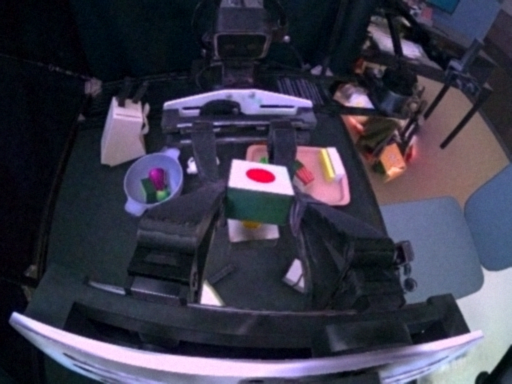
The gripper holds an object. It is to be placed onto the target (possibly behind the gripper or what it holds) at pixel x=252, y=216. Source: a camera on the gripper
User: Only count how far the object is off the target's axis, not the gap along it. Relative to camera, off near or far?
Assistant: Near
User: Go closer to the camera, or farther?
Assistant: Farther.
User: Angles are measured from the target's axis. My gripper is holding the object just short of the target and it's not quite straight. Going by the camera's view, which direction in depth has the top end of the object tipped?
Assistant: Away from the camera
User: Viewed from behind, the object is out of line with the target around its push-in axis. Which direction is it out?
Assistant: Clockwise
